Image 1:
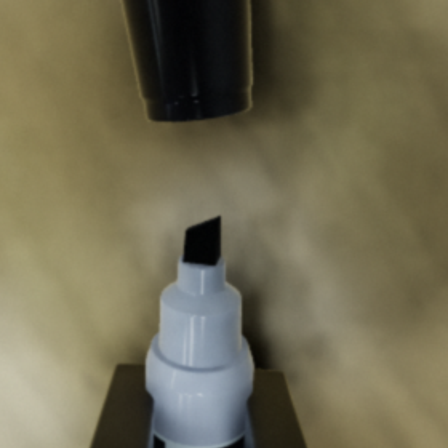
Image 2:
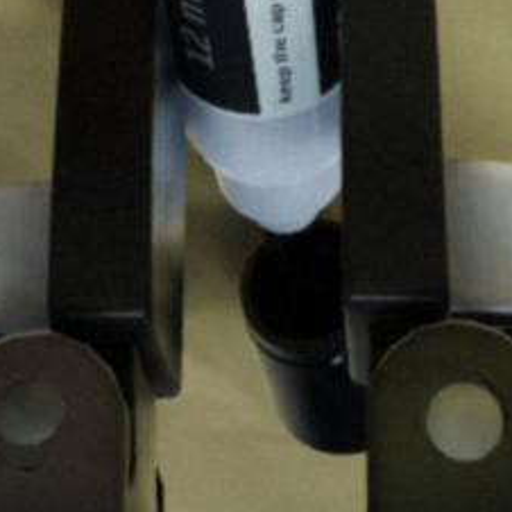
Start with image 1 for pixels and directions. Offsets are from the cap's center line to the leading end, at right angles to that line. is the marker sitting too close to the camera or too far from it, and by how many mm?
too close to the camera, 3.1 mm

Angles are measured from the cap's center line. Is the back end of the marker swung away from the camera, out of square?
Yes

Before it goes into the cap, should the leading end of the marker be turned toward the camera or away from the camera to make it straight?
away

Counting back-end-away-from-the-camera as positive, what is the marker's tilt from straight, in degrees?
3 degrees

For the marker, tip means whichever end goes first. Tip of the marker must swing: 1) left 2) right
1
